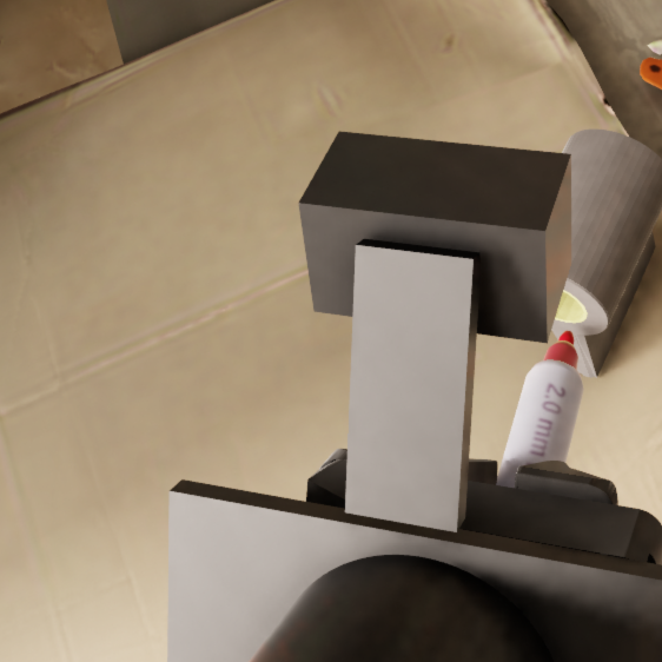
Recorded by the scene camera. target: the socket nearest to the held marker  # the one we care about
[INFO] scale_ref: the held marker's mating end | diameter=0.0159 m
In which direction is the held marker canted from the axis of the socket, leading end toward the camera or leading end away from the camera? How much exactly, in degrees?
Away, 18°
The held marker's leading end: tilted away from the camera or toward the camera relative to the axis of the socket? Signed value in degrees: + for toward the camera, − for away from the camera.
-18
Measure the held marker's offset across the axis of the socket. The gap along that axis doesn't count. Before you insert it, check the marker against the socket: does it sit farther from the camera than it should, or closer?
Farther
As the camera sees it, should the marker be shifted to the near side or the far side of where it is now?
the near side
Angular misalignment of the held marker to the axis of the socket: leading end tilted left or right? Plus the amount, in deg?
Left, 7°
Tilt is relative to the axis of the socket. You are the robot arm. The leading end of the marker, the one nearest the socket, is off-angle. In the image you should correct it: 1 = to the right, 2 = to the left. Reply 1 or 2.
1
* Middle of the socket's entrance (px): [553, 302]
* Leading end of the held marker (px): [568, 332]
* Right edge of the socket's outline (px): [583, 316]
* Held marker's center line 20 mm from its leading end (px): [554, 385]
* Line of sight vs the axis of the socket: 65°
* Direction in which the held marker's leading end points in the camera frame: [0.28, -0.67, 0.69]
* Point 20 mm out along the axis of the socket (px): [524, 361]
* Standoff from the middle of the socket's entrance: 3 mm
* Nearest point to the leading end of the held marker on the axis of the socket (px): [548, 311]
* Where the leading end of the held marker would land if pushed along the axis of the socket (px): [573, 322]
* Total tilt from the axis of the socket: 20°
